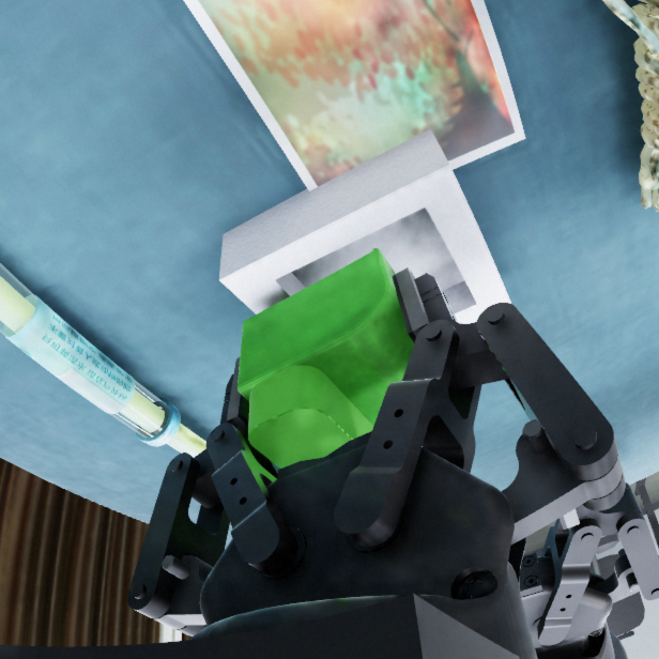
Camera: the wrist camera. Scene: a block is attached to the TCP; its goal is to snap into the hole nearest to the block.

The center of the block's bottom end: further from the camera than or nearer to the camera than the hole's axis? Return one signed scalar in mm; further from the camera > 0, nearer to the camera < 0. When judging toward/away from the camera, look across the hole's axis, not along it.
+7.3
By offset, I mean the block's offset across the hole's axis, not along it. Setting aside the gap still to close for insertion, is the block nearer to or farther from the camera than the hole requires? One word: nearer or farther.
farther
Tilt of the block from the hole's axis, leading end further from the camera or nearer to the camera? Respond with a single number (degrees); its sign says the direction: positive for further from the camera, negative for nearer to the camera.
+11
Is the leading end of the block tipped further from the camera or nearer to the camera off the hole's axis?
further
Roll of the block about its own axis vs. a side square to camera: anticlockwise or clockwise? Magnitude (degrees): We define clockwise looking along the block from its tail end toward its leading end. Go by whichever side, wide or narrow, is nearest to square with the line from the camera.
23° anticlockwise
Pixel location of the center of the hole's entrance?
(383, 293)
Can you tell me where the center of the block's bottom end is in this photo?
(347, 336)
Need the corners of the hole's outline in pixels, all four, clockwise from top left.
(274, 280), (425, 207), (477, 304), (350, 357)
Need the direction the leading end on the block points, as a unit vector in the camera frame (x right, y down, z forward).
[-0.06, -0.53, 0.84]
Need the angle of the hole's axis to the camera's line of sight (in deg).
49
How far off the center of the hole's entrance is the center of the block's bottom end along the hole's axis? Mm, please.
13.5 mm
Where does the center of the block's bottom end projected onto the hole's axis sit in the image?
(389, 317)
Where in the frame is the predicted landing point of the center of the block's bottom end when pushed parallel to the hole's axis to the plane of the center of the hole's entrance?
(343, 312)
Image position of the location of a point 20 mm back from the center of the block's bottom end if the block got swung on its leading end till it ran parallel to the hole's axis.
(353, 376)
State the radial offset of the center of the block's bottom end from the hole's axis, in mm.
19.6
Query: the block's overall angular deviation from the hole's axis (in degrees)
11
